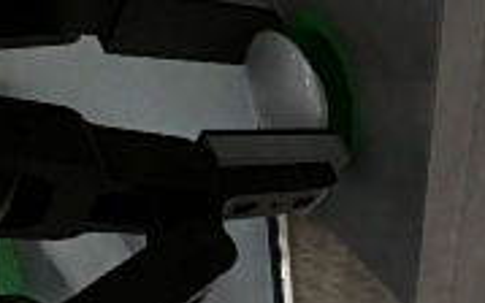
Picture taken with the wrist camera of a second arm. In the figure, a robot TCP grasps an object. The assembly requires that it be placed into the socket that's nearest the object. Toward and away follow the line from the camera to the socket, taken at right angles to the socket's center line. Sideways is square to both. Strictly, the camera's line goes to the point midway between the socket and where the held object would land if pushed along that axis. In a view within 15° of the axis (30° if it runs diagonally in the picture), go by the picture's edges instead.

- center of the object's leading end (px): (304, 98)
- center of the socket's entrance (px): (323, 95)
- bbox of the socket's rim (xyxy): [294, 27, 353, 157]
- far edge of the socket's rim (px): (297, 94)
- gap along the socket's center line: 4.4 mm
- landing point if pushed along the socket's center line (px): (320, 99)
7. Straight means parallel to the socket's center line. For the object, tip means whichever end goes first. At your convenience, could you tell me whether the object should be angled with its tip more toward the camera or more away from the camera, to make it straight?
Toward
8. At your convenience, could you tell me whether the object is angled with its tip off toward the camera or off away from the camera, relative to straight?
Away
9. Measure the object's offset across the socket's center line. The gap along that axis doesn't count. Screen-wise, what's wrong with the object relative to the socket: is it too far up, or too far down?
It's too far down on the screen.
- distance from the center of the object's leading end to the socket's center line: 2.5 mm
